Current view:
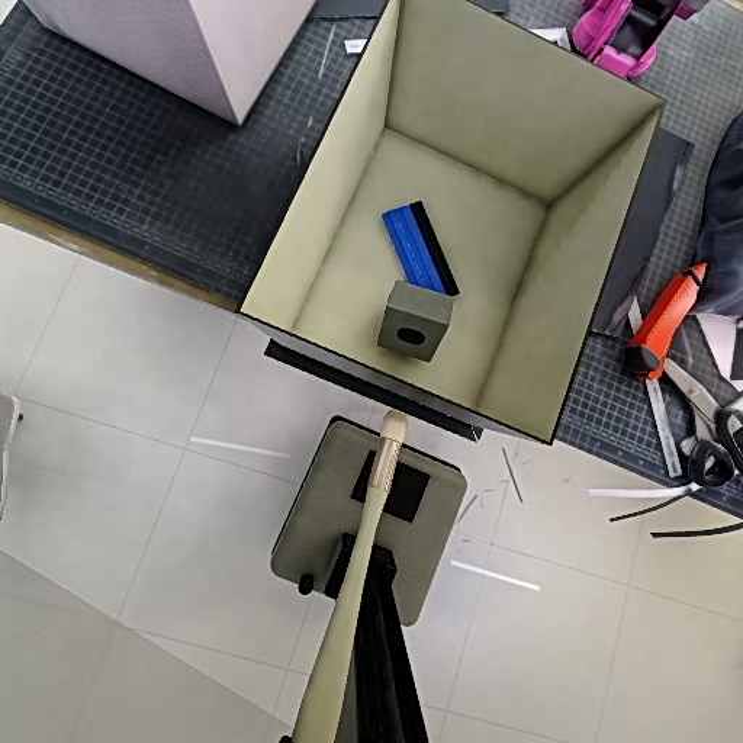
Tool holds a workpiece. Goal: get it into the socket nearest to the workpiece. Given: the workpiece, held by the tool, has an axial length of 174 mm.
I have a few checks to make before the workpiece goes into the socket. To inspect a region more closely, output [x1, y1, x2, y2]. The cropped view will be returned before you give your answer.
[260, 290, 520, 550]
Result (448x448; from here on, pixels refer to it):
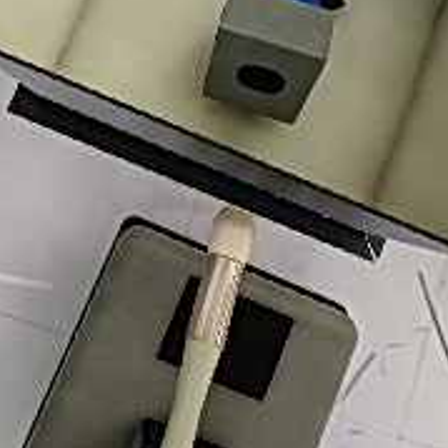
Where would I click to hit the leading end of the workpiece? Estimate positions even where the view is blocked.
[238, 212]
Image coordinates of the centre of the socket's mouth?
[260, 79]
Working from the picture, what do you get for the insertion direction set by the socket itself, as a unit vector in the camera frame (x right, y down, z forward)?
[0.28, -0.76, 0.59]
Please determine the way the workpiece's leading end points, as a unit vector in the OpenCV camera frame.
[0.28, -0.74, 0.61]
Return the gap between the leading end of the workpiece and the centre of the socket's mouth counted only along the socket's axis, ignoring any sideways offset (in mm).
67.2 mm
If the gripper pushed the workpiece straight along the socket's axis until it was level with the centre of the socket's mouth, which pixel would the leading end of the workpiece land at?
[270, 86]
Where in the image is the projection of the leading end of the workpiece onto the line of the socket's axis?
[225, 205]
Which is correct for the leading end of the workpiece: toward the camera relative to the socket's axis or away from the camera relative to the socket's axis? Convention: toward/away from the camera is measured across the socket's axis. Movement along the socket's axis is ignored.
away
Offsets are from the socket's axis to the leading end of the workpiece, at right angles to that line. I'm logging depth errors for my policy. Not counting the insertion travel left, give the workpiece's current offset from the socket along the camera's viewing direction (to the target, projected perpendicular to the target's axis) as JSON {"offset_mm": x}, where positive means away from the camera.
{"offset_mm": 2.6}
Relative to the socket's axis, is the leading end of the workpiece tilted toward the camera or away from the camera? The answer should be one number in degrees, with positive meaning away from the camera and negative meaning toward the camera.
1.7
